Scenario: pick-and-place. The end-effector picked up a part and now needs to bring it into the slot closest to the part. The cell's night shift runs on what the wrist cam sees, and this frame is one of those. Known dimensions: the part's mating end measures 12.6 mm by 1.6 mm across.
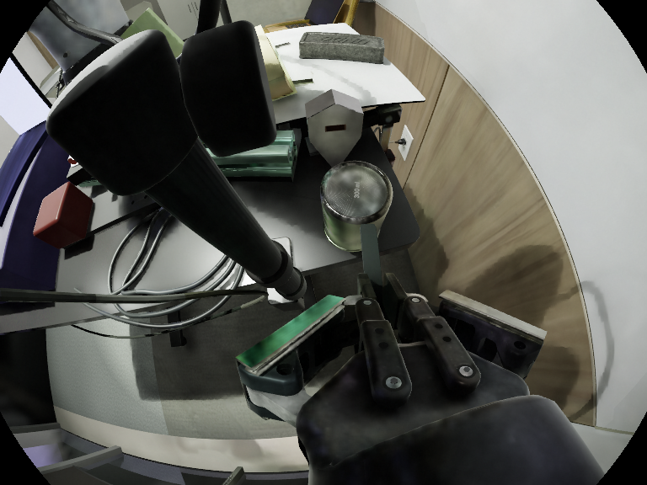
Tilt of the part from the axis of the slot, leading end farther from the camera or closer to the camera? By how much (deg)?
2.3 degrees closer
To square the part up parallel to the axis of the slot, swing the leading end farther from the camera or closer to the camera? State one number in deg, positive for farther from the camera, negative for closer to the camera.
2.3
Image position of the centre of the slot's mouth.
(335, 128)
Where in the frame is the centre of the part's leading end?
(367, 224)
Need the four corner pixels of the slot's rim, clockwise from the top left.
(326, 126), (344, 124), (344, 129), (326, 131)
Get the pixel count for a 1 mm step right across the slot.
1.0
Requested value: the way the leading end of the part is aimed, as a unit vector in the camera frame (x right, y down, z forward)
[-0.03, -0.95, 0.31]
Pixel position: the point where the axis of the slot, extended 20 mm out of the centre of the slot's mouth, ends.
(338, 142)
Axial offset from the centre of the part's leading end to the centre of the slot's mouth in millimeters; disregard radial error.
106.7 mm
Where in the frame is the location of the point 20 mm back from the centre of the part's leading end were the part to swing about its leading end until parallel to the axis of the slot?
(372, 248)
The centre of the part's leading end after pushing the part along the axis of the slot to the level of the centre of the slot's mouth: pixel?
(345, 126)
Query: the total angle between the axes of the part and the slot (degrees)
5.6
